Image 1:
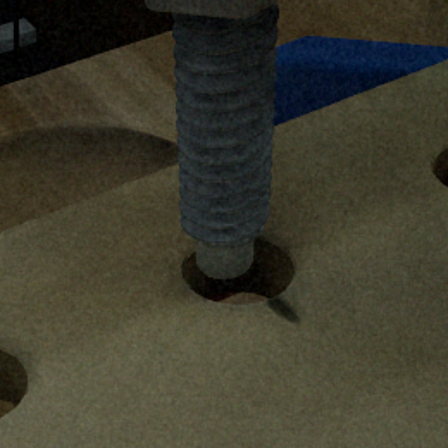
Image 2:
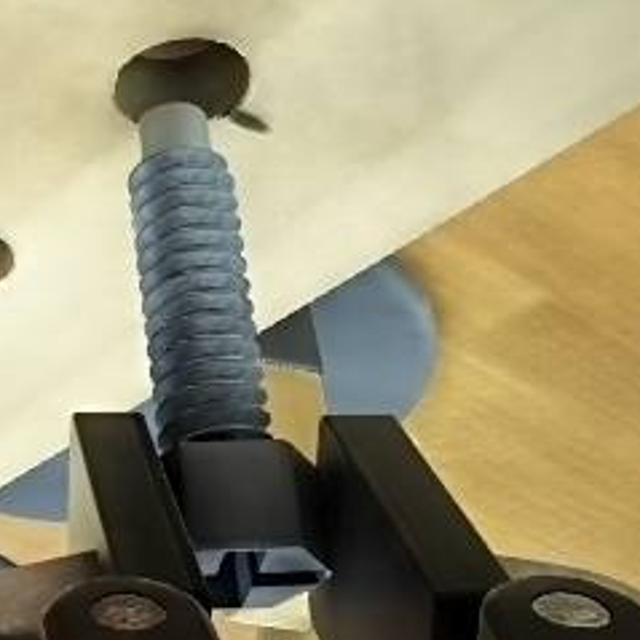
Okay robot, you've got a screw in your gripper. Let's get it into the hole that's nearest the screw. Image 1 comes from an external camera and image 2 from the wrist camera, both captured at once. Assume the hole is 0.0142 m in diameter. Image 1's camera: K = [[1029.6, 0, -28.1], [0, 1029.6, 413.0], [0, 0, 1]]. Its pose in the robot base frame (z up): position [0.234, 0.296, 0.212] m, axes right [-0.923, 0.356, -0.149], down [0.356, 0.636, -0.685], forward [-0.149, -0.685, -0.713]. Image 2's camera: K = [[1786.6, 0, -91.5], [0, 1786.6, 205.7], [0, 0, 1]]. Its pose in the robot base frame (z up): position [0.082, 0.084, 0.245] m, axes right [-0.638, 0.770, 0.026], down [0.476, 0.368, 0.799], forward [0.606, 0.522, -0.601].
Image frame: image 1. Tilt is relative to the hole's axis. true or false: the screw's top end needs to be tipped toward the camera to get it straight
false
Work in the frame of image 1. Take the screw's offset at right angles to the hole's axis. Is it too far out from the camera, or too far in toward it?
Too far in toward the camera, 2 mm.
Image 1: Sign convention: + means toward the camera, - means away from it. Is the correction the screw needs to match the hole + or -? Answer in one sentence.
The correction is -.
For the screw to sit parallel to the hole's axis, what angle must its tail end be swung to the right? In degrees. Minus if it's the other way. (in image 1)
1
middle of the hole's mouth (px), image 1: (238,268)
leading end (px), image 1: (224,261)
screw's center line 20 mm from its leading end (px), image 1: (224,138)
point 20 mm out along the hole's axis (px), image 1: (244,138)
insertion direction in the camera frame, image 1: [0.15, 0.68, 0.71]
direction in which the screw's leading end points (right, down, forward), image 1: [0.19, 0.61, 0.77]
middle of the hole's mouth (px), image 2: (182,85)
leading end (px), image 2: (171,118)
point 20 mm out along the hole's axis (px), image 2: (206,237)
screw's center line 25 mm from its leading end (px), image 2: (199,326)
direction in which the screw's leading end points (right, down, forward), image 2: [-0.03, -0.85, 0.52]
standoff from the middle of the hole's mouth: 3 mm
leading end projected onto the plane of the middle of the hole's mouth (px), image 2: (169,100)
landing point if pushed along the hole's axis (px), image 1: (224,277)
